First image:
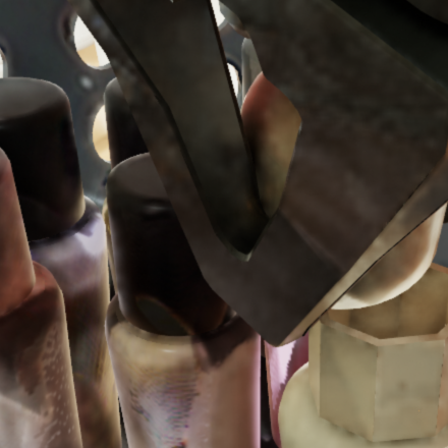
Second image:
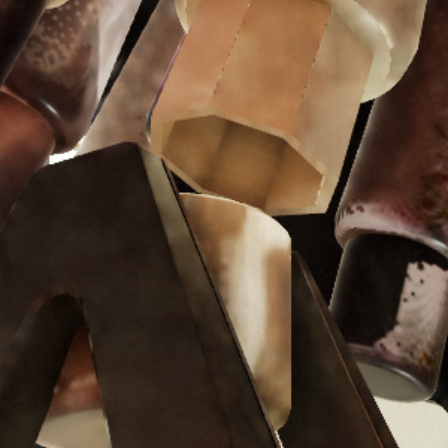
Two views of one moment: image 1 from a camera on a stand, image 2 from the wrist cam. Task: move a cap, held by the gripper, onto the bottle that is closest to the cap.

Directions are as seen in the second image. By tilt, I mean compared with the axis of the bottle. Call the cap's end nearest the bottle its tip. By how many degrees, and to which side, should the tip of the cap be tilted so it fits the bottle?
18° to the right
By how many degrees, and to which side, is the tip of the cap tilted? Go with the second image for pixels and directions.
18° to the left
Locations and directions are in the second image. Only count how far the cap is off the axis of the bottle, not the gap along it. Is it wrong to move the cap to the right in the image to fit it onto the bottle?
No
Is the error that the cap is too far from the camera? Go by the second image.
Yes
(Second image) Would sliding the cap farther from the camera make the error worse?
Yes
